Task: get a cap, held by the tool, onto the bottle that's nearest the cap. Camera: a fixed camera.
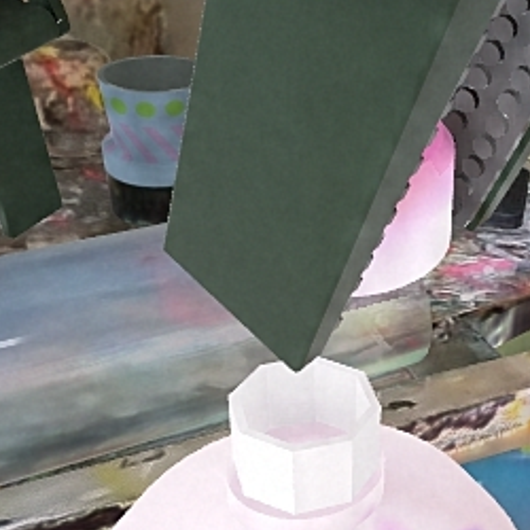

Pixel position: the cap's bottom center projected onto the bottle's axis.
(301, 237)
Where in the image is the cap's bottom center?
(349, 235)
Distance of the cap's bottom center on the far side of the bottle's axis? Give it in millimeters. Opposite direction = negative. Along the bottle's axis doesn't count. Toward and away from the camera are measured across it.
0.4
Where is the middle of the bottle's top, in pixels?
(304, 400)
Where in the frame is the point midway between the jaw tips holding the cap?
(347, 216)
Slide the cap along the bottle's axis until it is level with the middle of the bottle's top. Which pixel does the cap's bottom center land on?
(348, 397)
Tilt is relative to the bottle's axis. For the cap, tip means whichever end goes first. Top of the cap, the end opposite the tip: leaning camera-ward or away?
Camera-ward
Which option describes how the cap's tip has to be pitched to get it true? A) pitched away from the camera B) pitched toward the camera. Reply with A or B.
B
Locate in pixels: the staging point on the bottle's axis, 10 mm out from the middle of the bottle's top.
(303, 346)
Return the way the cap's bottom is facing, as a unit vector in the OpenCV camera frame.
[-0.05, 0.78, 0.63]
